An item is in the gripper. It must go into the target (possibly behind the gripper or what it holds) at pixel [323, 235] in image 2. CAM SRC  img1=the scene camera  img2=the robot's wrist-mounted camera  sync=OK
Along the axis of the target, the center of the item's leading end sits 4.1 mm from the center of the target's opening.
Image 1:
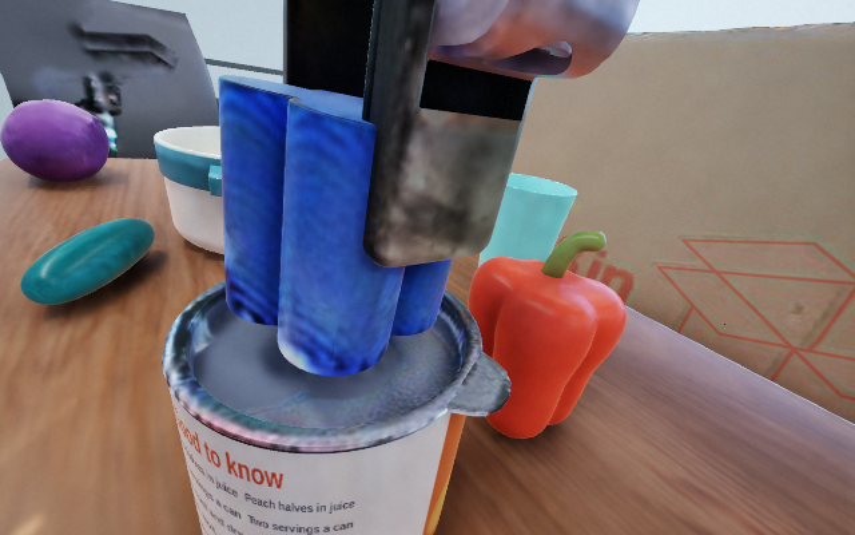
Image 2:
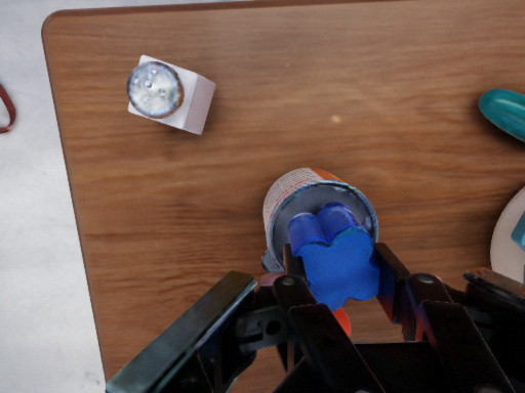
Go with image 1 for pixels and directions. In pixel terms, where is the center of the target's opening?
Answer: (339,318)
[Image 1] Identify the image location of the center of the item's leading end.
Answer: (338,303)
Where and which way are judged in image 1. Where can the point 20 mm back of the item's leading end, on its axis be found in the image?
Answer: (350,217)
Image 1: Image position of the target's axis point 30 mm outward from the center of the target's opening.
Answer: (345,184)
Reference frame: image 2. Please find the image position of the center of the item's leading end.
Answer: (324,237)
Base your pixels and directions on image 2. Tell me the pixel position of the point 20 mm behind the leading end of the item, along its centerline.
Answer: (330,252)
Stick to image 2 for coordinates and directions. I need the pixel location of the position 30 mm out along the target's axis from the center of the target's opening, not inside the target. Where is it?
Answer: (336,255)
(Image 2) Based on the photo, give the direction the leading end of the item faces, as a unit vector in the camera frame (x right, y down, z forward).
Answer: [0.02, -0.27, 0.96]
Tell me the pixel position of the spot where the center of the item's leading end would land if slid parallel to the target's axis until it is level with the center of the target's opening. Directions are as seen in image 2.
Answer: (323,234)
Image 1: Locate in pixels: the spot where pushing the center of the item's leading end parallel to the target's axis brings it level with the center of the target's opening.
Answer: (338,318)
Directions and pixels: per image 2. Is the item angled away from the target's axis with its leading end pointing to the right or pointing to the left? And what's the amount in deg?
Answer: 4 degrees right
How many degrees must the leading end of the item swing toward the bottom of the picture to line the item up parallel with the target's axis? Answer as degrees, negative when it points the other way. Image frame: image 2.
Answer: 3
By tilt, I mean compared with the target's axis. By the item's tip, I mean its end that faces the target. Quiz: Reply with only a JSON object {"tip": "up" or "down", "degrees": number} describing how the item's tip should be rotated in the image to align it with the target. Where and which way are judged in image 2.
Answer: {"tip": "down", "degrees": 3}
